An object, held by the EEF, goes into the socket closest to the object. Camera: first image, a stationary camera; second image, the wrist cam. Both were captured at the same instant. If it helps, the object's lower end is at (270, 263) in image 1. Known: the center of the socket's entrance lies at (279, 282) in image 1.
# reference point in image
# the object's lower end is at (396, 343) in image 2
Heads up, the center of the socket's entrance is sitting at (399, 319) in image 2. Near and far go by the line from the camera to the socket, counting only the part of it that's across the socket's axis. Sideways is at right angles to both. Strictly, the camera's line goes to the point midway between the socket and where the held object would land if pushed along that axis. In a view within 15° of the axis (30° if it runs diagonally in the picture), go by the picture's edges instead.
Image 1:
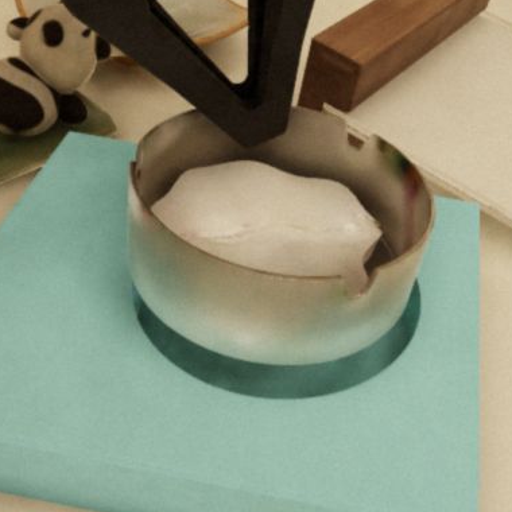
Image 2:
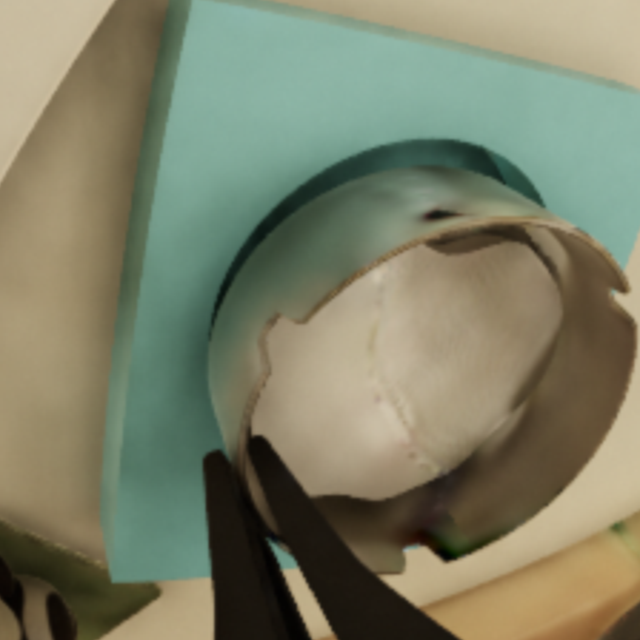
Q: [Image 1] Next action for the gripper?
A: Tilt the object's back end 4 degrees to the left and 3 degrees toward the viewer, pivoting on its leading end. Move the object 2.8 mm to the right and 2.6 mm toward the viewer. Then guide it straight in.
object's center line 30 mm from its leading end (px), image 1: (286, 178)
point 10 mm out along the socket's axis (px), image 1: (281, 257)
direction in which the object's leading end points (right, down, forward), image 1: [-0.18, 0.76, 0.63]
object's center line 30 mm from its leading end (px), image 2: (462, 424)
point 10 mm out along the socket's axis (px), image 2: (420, 344)
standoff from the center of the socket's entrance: 5.0 mm
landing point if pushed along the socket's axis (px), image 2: (387, 331)
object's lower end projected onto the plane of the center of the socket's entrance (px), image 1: (269, 276)
